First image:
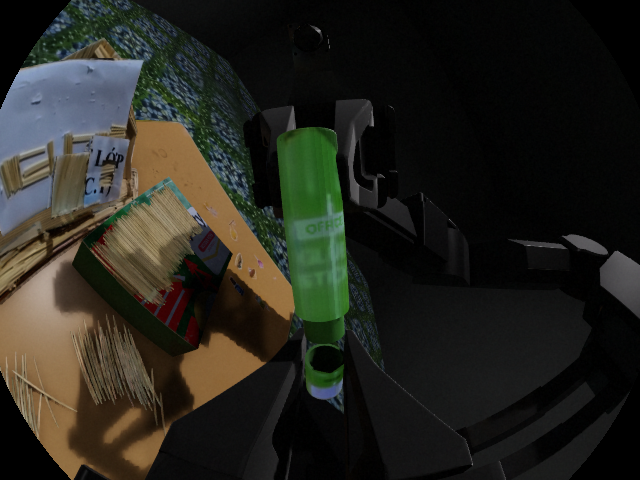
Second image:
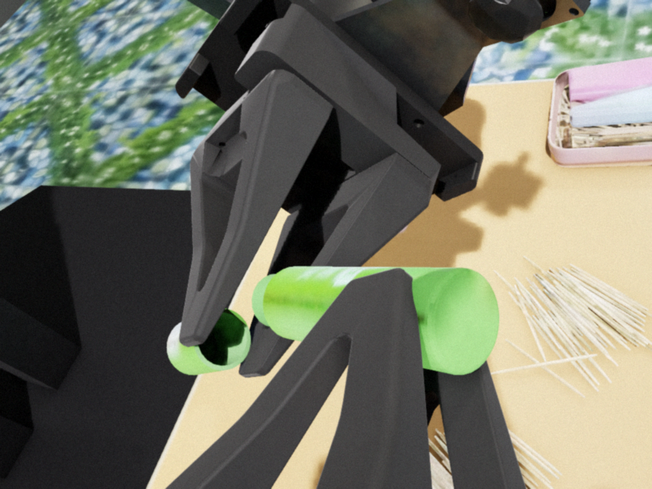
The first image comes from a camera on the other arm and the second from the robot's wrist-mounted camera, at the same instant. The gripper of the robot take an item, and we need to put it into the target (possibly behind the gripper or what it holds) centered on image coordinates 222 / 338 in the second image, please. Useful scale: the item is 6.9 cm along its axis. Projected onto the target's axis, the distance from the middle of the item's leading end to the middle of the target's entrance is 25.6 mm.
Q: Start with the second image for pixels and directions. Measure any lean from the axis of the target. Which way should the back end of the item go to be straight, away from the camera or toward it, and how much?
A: Away from the camera, 3 degrees.

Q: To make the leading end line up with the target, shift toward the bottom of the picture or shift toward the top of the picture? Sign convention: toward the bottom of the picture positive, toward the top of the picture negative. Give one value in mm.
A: 6

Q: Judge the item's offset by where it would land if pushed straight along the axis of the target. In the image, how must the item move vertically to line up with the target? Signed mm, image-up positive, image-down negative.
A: -6 mm

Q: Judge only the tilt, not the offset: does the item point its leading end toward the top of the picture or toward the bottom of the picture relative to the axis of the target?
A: Up

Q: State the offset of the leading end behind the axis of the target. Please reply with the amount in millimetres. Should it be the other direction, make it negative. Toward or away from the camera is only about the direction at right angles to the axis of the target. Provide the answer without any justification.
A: 6

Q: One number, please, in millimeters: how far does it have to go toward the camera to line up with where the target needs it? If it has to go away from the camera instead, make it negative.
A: +6 mm

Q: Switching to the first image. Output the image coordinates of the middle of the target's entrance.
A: (325, 357)

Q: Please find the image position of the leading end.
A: (324, 332)

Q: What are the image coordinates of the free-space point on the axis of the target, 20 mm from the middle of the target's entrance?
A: (326, 327)

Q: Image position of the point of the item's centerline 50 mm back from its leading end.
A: (311, 192)

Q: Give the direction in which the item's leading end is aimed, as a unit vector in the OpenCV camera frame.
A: [0.09, 0.98, 0.19]

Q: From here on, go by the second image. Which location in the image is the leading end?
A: (275, 300)

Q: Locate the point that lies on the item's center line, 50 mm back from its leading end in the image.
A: (397, 313)

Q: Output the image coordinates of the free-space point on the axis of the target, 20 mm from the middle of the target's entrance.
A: (252, 330)

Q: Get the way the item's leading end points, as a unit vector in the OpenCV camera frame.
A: [-0.57, 0.03, 0.82]

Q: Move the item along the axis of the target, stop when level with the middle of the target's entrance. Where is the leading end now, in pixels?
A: (235, 314)

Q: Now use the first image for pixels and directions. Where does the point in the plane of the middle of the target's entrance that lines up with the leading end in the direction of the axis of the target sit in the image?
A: (323, 372)
